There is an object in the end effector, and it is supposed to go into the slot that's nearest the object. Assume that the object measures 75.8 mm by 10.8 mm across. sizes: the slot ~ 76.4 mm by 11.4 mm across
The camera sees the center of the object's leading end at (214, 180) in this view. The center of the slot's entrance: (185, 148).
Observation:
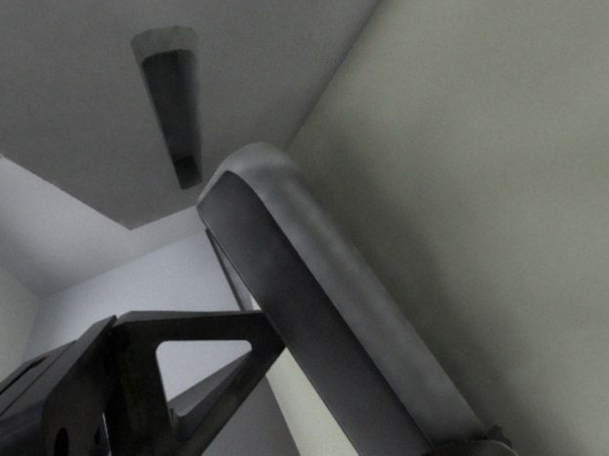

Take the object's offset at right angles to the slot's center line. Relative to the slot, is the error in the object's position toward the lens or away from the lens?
Away from the lens
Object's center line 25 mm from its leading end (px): (255, 241)
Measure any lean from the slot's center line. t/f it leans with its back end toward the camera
false
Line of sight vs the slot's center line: 59°
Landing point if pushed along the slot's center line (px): (198, 145)
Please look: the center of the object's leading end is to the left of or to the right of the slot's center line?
Right
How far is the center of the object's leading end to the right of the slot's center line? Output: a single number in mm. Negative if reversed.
+5
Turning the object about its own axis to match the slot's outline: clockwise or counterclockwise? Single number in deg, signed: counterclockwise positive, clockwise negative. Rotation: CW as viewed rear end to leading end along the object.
+4
